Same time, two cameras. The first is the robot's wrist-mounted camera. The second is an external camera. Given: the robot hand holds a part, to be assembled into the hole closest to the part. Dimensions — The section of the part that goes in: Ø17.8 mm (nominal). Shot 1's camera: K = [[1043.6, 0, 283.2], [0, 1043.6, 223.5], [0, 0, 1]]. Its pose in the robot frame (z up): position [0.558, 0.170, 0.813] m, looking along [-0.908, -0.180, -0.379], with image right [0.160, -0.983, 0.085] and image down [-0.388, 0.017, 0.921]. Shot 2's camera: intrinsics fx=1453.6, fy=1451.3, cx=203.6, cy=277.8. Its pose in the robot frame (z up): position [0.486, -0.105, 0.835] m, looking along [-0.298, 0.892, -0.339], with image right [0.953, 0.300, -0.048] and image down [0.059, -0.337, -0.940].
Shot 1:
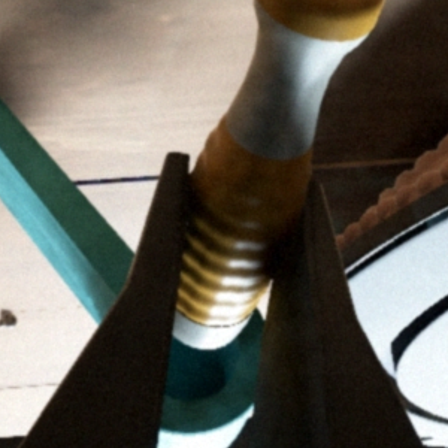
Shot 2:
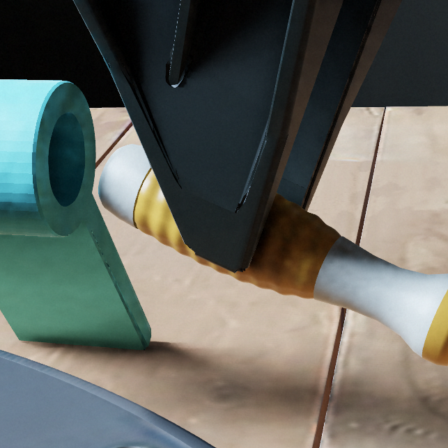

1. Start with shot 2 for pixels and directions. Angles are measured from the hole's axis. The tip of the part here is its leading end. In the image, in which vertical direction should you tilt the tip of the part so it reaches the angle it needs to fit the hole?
Down

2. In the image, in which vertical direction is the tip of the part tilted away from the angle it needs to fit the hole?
Up
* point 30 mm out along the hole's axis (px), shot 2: (211,164)
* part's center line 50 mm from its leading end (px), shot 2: (339,272)
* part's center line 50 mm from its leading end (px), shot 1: (273,117)
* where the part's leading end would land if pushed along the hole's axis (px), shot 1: (194,339)
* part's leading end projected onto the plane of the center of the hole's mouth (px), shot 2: (65,170)
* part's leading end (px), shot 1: (199,323)

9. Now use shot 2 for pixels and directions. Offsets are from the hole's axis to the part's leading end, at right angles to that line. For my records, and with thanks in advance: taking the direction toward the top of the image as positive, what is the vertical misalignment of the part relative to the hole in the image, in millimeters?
-2.3 mm

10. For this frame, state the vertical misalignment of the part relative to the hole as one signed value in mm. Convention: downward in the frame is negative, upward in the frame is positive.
-2.3 mm
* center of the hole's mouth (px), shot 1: (188,350)
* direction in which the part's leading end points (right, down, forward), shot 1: [-0.27, 0.65, 0.71]

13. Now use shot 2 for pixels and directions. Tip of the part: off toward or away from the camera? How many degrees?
Away, 3°

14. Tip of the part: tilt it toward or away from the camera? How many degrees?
Toward, 3°
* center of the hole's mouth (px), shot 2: (67,159)
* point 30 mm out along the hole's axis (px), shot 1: (203,296)
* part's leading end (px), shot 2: (110,172)

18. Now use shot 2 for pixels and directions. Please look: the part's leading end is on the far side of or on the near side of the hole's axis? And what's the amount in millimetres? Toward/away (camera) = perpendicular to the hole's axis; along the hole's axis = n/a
near side, 0.6 mm

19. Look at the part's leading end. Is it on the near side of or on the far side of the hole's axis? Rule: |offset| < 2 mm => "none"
none
